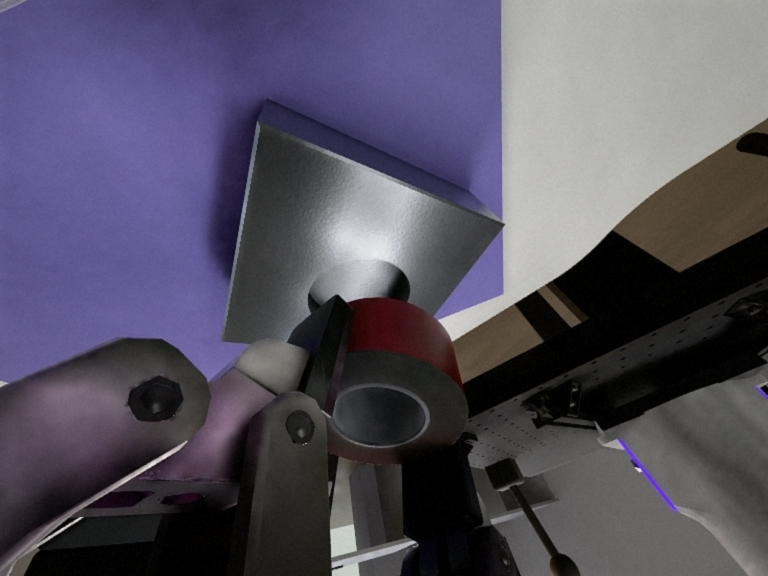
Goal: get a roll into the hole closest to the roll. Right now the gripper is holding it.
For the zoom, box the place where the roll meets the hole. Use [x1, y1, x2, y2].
[230, 50, 590, 410]
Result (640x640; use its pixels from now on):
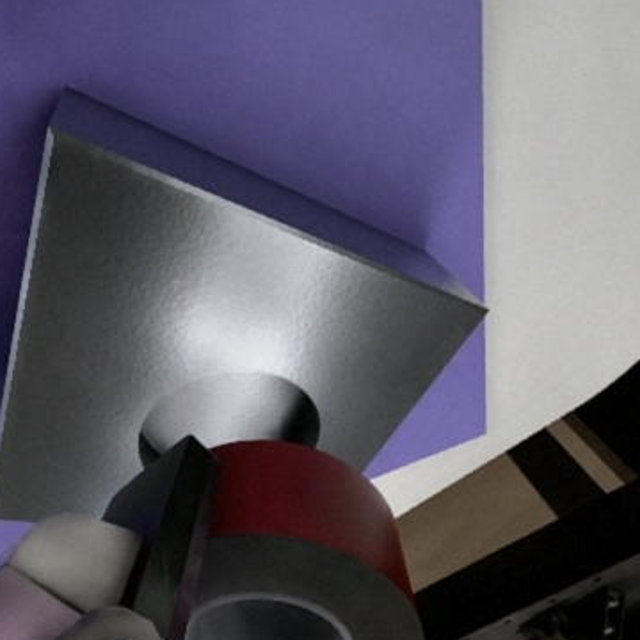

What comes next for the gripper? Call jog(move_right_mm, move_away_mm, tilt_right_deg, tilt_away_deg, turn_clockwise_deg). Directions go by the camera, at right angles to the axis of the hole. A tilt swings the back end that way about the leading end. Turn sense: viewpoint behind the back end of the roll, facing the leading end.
jog(-2.9, 12.5, 14, 15, 0)

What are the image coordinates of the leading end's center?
(269, 544)

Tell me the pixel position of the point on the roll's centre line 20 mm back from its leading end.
(262, 629)

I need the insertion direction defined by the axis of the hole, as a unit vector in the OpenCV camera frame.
[-0.23, -0.66, 0.71]

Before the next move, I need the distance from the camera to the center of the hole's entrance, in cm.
14.0 cm

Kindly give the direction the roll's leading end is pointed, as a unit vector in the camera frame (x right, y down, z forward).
[0.05, -0.51, 0.86]

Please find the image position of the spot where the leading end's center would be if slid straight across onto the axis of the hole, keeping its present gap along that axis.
(263, 578)

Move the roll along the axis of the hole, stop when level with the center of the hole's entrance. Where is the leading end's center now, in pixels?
(234, 410)

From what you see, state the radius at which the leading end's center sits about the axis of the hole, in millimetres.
12.8 mm
